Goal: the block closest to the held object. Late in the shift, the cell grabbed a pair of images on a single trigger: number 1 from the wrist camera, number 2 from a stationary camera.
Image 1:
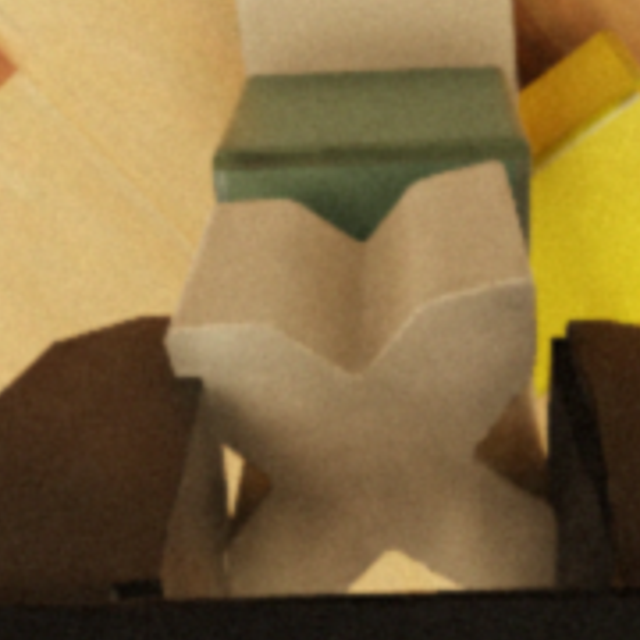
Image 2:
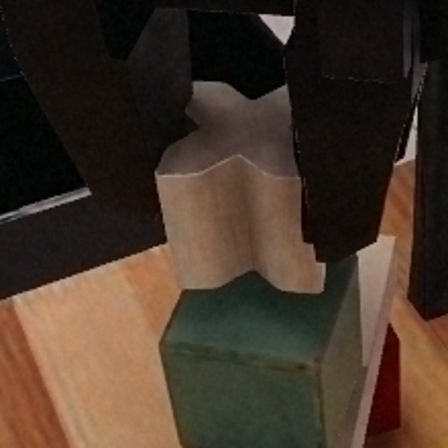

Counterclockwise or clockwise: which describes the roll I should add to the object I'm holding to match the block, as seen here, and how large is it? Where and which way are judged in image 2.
Clockwise, 7°.
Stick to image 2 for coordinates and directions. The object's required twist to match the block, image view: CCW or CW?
CW
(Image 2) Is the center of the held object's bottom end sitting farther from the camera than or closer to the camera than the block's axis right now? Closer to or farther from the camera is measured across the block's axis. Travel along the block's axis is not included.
Farther
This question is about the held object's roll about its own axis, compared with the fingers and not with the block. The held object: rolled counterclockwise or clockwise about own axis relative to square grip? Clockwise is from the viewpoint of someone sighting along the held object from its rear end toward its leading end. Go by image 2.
Counterclockwise
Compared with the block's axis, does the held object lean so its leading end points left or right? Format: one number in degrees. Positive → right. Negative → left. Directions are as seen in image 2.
0
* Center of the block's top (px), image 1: (376, 300)
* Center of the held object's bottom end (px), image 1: (377, 316)
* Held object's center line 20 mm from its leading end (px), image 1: (375, 435)
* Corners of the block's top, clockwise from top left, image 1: (207, 153), (533, 141), (530, 433), (236, 443)
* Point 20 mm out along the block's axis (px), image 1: (376, 405)
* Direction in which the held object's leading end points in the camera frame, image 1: [0.01, -0.42, 0.91]
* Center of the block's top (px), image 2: (259, 295)
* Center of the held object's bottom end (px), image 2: (260, 242)
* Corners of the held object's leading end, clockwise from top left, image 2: (203, 193), (340, 196), (322, 296), (175, 290)
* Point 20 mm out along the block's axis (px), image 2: (248, 208)
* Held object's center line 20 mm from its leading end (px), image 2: (248, 148)
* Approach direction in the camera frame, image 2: [0.13, 0.67, 0.73]
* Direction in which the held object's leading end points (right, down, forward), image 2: [0.13, 0.67, 0.73]
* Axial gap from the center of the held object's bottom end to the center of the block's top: 9.8 mm
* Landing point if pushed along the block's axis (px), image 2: (264, 283)
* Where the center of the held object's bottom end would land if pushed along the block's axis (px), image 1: (377, 271)
